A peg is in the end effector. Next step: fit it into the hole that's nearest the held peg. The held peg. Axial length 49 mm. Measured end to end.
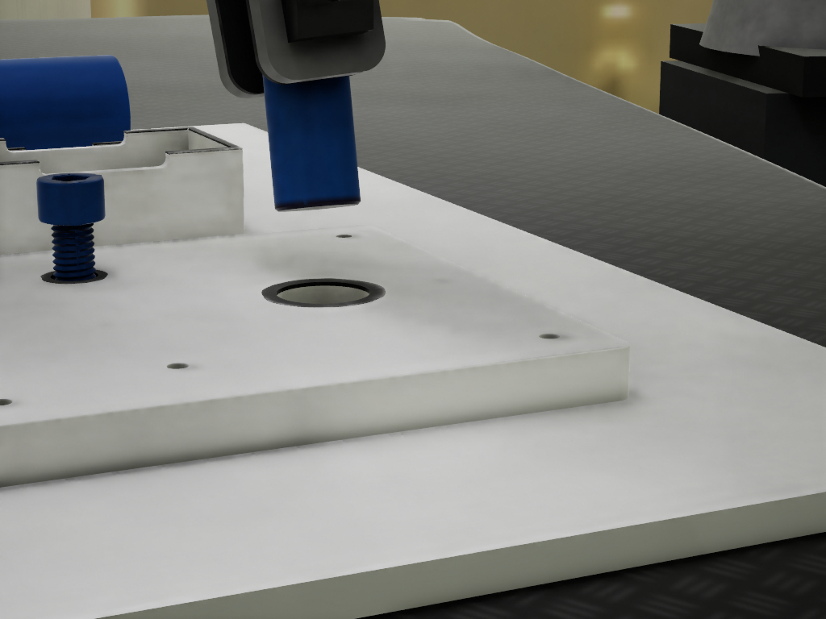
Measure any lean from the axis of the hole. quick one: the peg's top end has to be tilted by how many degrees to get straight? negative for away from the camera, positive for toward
+13°
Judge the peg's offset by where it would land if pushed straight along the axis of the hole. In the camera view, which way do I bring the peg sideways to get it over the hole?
To the right
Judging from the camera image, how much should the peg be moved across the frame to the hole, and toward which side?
1 mm toward the right
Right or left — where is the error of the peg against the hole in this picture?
Left
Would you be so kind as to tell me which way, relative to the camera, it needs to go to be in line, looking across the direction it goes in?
Toward the camera
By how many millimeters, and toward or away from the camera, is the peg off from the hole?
2 mm away from the camera.
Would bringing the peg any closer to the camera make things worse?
No
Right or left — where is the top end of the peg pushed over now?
It is pushed over to the left.
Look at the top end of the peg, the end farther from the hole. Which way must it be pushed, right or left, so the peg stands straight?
Right
